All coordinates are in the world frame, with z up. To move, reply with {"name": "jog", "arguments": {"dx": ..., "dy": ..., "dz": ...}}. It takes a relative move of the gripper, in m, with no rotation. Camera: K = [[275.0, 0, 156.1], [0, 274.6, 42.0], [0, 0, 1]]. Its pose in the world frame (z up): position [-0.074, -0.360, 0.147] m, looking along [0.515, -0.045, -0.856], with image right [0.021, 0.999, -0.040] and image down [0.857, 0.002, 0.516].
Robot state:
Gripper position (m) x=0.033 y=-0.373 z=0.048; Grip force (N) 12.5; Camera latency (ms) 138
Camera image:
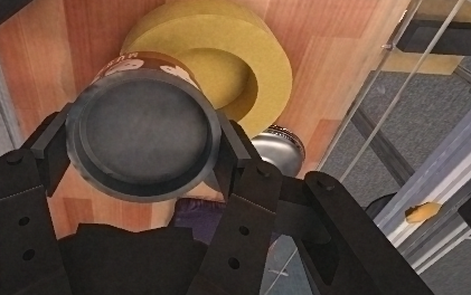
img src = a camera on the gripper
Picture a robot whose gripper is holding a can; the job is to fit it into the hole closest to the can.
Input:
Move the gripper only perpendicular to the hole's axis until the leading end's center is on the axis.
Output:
{"name": "jog", "arguments": {"dx": 0.006, "dy": 0.031, "dz": 0.000}}
